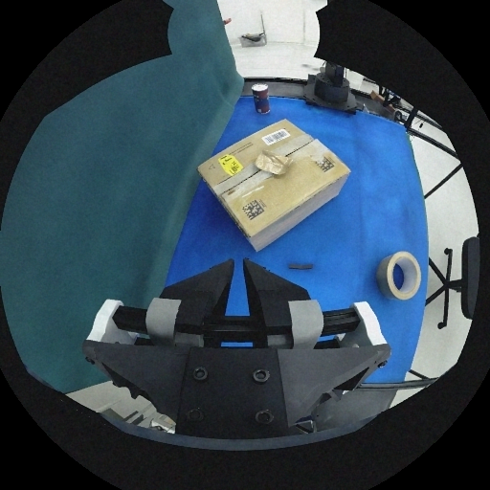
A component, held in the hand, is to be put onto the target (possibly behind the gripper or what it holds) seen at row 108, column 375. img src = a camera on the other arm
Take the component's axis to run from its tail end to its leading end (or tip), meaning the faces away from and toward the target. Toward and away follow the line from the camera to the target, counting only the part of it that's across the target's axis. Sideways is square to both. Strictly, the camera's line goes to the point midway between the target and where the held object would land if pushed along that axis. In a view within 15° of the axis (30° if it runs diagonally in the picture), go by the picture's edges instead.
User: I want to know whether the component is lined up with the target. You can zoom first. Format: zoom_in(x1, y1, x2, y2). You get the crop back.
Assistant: zoom_in(320, 50, 430, 160)
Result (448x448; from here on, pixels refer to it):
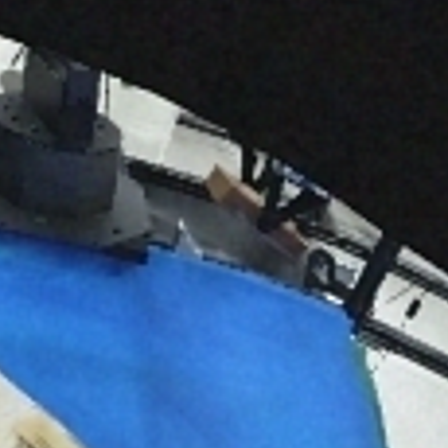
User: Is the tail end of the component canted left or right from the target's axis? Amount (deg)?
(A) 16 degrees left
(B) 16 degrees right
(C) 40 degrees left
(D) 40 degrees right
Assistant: B
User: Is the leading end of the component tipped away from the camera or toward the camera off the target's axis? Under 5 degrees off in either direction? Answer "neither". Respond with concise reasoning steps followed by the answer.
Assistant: If it were straight, the component would be seen about 65° from end-on
It's seen about 81° from end-on
Its tail end leans 81 - 65 = 16° away from the camera, so its leading end points toward the camera
So: toward
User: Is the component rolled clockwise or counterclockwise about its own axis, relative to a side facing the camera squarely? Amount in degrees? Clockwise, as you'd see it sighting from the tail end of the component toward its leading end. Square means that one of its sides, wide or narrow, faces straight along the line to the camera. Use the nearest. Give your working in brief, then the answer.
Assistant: Across its leading end, its midline runs from (210, 193) to (285, 252)
Square to the camera, that would run from (209, 188) to (288, 259)
So it's rolled about 27° counterclockwise
So: counterclockwise, 27 degrees
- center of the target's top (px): (226, 239)
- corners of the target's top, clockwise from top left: (114, 174), (300, 234), (338, 320), (133, 251)
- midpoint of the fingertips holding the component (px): (254, 215)
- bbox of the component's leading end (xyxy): [203, 182, 294, 266]
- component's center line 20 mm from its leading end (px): (260, 210)
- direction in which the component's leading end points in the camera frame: [-0.22, 0.29, 0.93]
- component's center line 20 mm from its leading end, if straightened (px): (255, 208)
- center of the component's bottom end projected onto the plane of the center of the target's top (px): (239, 247)
